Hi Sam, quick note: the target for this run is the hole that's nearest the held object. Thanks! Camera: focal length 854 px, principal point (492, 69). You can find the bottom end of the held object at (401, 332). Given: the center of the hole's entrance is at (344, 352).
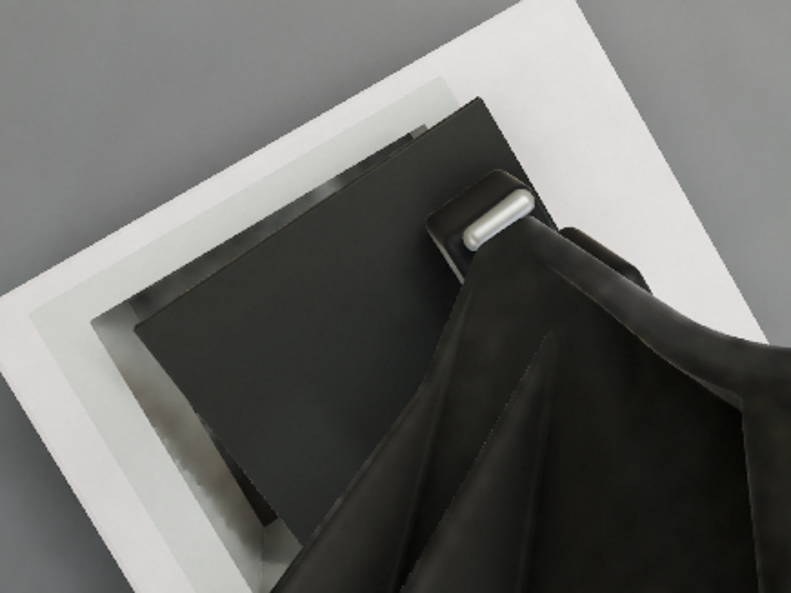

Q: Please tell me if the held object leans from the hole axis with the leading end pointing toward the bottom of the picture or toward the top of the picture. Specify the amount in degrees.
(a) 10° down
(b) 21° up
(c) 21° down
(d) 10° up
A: d

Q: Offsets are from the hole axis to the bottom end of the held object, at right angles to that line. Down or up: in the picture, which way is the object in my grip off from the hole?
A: up

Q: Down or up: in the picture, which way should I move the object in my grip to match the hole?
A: down

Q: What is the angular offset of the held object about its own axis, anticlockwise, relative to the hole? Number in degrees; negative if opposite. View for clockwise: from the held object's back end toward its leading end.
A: 3

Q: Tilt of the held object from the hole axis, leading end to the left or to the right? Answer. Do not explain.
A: left
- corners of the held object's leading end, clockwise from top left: (132, 325), (478, 94), (620, 337), (323, 570)
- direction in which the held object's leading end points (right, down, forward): [-0.33, -0.10, 0.94]
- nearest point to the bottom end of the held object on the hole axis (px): (348, 370)
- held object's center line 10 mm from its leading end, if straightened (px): (407, 344)
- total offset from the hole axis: 11.4 mm
